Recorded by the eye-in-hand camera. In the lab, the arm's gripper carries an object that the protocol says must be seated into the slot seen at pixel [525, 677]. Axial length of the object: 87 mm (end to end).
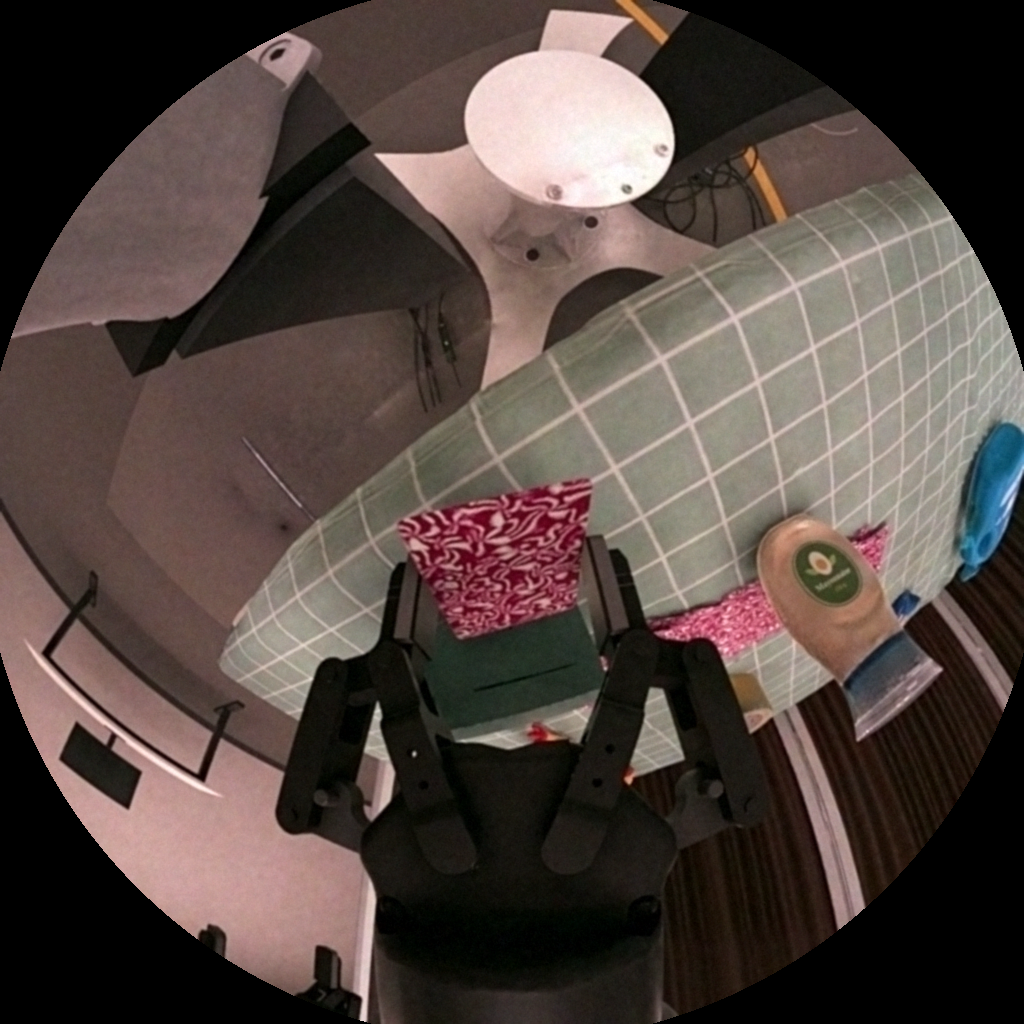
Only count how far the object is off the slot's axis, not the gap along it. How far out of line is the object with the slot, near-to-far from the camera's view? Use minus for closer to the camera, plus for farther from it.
+16 mm
